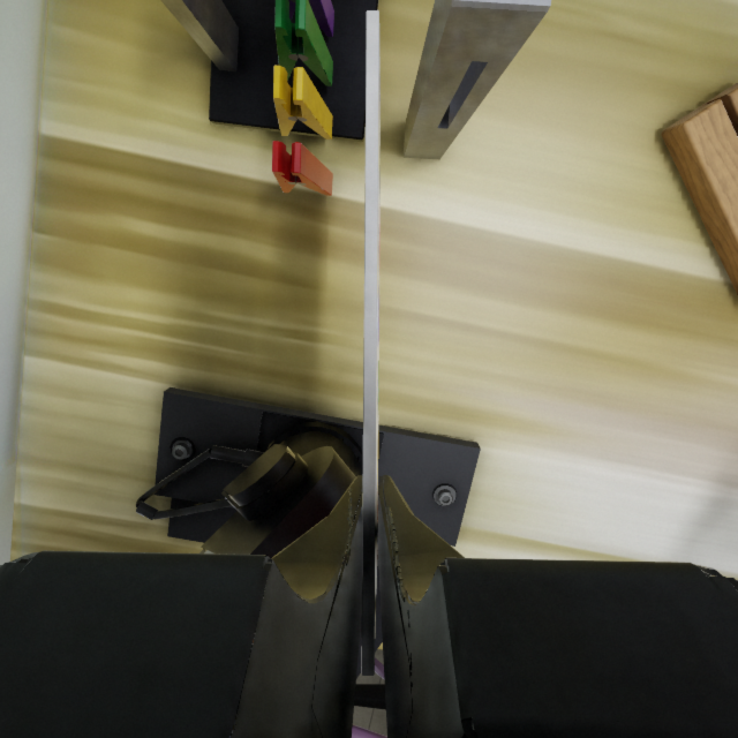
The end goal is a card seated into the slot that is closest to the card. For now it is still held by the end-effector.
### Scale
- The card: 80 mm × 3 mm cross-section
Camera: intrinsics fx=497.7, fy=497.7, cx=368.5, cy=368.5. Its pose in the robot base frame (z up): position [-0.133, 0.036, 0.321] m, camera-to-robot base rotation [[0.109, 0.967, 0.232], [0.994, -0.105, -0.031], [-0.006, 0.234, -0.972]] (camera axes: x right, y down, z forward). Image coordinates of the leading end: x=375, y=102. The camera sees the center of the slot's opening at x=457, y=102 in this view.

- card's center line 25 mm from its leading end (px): x=374, y=184
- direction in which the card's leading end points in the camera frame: [0.01, -1.00, 0.00]
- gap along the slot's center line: 10.7 mm
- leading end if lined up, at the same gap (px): x=454, y=133
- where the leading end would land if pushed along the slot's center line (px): x=377, y=64

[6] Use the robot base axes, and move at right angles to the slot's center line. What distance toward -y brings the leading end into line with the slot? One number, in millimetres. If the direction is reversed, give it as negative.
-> -29.4

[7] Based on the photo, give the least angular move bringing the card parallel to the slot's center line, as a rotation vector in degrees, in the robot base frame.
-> [2, 13, -3]

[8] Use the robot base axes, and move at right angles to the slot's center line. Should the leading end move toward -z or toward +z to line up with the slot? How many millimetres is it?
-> 33.7 mm -z

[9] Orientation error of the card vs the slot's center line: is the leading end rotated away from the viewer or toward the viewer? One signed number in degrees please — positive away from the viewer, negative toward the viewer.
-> 13.0

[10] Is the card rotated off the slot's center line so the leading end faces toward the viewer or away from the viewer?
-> away

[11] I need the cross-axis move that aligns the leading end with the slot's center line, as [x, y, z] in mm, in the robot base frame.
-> [5.0, 29.4, -33.7]

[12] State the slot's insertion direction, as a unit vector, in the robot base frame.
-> [-0.99, 0.17, 0.00]

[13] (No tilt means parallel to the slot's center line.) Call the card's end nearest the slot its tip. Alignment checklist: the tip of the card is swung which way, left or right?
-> left

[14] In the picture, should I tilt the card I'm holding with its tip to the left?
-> No

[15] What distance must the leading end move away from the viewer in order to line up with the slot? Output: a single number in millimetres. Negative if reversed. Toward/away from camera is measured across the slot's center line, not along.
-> 35.7
